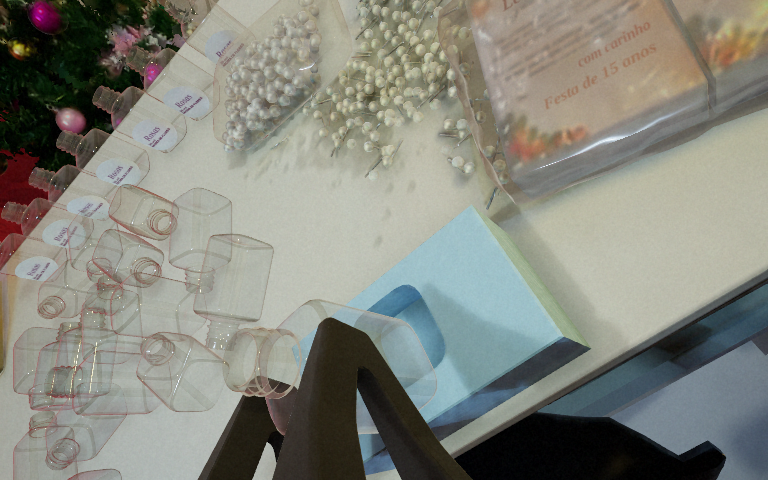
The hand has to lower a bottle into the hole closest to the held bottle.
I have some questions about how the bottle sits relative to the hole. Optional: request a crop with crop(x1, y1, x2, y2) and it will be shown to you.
crop(180, 170, 490, 480)
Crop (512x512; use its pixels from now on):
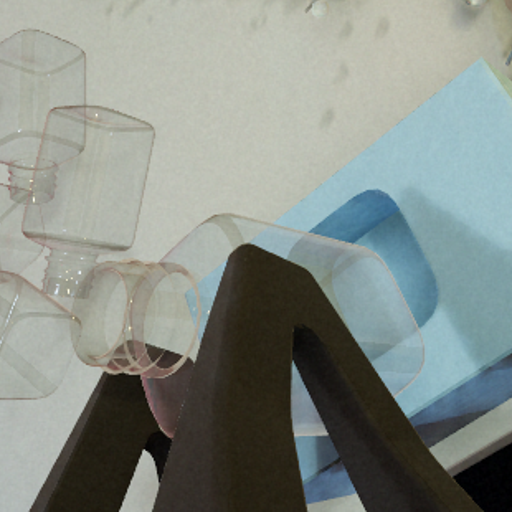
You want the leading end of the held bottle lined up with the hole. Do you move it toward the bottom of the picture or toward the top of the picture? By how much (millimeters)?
11 mm up
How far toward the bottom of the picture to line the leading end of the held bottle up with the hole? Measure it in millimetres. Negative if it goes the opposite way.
-11
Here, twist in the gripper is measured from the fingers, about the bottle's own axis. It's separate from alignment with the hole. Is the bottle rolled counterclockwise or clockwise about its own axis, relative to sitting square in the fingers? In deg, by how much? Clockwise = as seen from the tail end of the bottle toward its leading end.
3.5 degrees counterclockwise
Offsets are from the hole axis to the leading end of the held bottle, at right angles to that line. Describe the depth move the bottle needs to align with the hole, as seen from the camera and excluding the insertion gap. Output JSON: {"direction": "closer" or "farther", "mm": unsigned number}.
{"direction": "farther", "mm": 3}
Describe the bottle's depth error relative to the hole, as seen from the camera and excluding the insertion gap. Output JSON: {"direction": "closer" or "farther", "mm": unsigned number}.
{"direction": "closer", "mm": 3}
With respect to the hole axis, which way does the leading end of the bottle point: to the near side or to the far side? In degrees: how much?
4.9 degrees to the near side
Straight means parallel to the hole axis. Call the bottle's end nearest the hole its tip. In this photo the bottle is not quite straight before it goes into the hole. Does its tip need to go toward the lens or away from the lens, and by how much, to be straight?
Away from the lens, 4.9°
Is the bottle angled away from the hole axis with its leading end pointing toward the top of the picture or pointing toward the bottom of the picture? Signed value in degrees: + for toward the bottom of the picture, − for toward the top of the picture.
0.4
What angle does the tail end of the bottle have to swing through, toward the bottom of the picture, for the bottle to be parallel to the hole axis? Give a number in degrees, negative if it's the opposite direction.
0.4
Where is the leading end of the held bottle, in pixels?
(357, 339)
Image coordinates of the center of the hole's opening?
(356, 280)
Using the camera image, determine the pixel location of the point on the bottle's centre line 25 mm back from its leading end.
(268, 330)
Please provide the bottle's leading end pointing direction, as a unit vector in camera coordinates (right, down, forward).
[0.63, 0.28, 0.73]
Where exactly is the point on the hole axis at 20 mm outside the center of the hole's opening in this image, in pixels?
(297, 268)
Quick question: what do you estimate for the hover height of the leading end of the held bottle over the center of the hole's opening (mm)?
1
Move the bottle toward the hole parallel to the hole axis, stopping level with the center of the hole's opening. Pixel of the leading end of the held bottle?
(360, 339)
